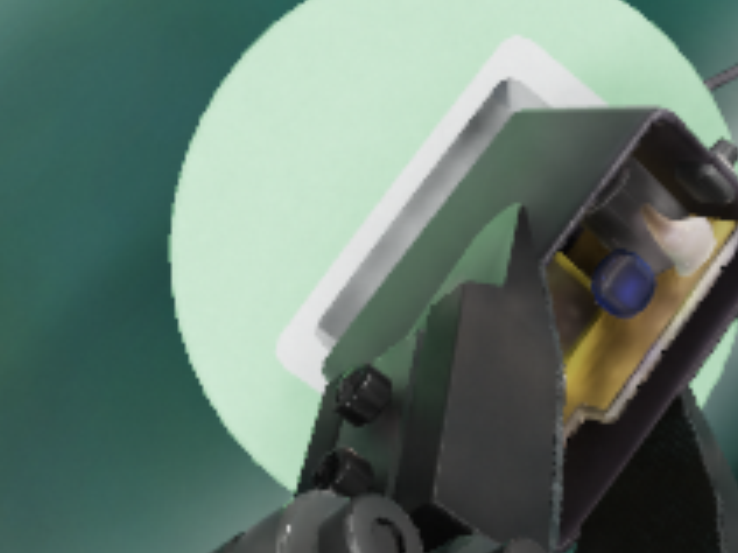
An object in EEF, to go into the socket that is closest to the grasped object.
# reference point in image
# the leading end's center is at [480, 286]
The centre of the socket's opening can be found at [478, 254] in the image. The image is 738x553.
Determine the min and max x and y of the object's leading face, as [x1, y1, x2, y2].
[311, 101, 634, 467]
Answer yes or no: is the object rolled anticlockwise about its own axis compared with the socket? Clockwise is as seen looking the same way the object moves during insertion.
no
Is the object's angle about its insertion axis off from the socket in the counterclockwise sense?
No.
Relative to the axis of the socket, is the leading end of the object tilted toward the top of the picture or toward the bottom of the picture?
up
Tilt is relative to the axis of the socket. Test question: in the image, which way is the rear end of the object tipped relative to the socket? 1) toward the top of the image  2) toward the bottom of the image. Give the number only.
2
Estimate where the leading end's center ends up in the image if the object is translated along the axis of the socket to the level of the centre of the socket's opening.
[467, 280]
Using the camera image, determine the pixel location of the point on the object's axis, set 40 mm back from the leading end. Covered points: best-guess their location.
[613, 336]
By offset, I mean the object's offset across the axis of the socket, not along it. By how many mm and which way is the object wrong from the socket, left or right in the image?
1.8 mm left
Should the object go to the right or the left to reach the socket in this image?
The right
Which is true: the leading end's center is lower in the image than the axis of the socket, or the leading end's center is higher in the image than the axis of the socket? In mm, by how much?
lower, 3.9 mm
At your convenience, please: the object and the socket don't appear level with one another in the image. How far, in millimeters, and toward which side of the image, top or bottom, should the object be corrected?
Toward the top, 3.9 mm
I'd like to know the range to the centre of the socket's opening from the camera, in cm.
16.4 cm
